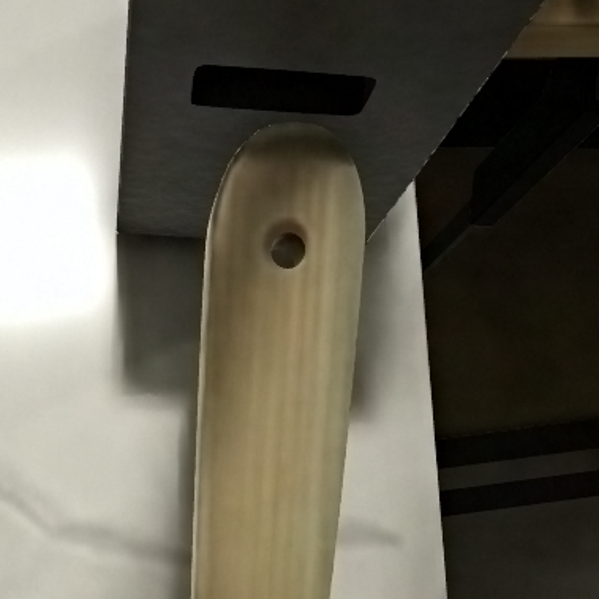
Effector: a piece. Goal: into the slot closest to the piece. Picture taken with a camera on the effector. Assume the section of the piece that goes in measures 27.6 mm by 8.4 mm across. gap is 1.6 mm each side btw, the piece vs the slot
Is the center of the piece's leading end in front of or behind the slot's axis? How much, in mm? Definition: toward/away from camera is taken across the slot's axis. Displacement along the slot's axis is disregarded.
2.0 mm behind

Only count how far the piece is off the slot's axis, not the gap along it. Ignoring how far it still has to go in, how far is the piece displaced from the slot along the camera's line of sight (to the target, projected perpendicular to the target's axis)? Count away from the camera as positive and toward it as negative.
+2.0 mm

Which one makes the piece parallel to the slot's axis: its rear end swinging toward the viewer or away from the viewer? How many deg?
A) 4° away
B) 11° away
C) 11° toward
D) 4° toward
D

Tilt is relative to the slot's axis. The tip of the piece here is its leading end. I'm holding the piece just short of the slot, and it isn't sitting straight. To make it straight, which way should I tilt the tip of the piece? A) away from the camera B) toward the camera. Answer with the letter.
A

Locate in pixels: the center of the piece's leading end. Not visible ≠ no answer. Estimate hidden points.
(293, 130)

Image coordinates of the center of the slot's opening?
(280, 91)

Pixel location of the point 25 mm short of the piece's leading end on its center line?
(280, 281)

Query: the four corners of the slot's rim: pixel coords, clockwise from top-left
(195, 63), (380, 76), (358, 117), (188, 105)

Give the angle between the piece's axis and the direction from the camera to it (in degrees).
66

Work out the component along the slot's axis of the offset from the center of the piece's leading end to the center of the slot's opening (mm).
5.3

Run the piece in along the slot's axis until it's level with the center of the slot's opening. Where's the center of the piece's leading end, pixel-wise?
(296, 98)

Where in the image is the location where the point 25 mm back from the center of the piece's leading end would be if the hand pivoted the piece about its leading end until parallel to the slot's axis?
(280, 278)

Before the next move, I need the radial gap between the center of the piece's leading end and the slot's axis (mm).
3.4
